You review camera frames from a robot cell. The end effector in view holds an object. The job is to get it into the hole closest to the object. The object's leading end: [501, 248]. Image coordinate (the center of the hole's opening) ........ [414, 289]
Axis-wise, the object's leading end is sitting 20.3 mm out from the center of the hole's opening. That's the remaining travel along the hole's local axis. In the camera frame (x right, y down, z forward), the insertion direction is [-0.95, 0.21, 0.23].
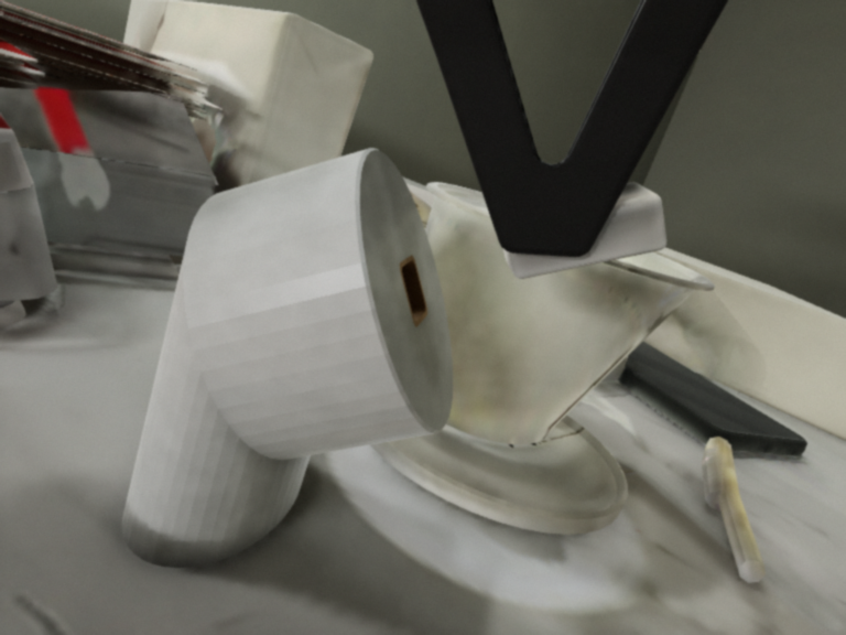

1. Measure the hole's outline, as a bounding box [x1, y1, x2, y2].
[400, 259, 426, 322]

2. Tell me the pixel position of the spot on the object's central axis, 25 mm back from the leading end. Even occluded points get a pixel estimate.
[643, 214]

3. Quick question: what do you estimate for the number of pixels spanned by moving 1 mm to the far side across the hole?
1.1

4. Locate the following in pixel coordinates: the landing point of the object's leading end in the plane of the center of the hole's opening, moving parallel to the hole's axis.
[396, 273]

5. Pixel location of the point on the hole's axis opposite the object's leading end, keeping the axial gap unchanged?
[510, 267]

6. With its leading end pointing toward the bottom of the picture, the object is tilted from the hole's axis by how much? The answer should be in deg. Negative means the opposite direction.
-0.2

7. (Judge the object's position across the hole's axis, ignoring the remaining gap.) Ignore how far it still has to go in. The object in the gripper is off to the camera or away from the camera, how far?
To the camera, 11.0 mm.

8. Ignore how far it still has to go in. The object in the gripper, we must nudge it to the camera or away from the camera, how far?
Away from the camera, 11.0 mm.

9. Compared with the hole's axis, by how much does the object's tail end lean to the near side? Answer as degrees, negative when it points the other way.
-0.4

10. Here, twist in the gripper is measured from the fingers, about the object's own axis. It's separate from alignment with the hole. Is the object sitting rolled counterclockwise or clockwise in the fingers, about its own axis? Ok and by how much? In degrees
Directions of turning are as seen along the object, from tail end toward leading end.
Counterclockwise, 11.1°

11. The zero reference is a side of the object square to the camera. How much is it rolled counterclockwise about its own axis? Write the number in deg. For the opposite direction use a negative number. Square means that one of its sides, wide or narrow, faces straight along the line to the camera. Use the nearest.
17.6

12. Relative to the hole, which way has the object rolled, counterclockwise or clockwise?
Counterclockwise

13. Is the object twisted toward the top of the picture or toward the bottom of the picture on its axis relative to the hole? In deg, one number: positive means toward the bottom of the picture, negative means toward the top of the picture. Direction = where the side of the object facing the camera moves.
12.7

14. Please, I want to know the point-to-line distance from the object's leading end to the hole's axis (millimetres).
11.6 mm
